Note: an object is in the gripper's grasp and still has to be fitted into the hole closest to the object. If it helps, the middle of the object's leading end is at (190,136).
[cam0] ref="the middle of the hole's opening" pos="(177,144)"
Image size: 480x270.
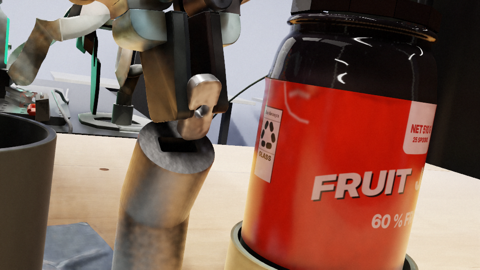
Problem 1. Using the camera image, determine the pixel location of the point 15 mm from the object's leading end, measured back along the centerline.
(200,102)
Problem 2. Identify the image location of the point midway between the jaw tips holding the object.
(188,117)
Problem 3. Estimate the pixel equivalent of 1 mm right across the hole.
2.7
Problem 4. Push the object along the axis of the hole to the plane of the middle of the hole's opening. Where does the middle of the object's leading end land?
(188,140)
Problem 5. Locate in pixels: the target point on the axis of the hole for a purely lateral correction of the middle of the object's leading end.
(179,140)
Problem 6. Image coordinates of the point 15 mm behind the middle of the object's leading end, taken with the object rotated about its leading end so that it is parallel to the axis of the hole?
(203,105)
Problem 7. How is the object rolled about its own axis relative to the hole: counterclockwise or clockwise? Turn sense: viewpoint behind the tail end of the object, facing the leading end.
counterclockwise
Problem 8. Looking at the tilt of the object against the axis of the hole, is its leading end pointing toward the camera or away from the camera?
toward
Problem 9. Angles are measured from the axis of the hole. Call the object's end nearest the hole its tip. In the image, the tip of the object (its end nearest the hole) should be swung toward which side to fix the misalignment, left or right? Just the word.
left
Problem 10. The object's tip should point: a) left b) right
a
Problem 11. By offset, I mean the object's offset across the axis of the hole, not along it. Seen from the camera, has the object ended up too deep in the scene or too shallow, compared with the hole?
Too deep
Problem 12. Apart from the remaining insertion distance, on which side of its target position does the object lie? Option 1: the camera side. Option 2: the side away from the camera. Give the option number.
2
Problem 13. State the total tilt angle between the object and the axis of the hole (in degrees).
8
